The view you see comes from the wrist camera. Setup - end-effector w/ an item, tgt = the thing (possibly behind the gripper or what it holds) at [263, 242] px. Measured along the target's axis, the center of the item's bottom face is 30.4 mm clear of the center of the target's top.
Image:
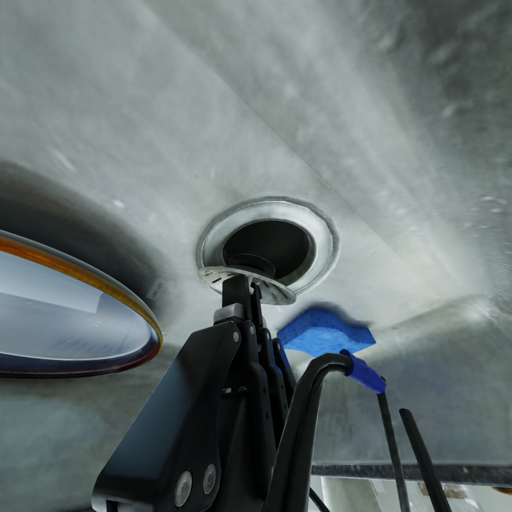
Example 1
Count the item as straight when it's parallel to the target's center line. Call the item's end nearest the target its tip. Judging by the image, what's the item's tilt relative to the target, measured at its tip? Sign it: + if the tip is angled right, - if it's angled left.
20°

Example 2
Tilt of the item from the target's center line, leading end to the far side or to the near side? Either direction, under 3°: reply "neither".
Near side

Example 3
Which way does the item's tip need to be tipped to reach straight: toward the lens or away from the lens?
Away from the lens, by 20°.

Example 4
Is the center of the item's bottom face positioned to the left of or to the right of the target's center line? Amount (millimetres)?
12.9 mm left

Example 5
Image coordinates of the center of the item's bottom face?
(253, 262)

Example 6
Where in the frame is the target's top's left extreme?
(224, 248)

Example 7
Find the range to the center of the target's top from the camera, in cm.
17.3 cm

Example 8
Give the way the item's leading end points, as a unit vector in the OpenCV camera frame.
[0.24, -0.87, 0.43]

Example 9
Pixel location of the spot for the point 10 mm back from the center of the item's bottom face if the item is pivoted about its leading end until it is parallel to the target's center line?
(254, 271)

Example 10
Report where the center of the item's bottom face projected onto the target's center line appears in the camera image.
(267, 262)

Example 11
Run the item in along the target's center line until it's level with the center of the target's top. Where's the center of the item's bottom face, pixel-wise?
(251, 242)
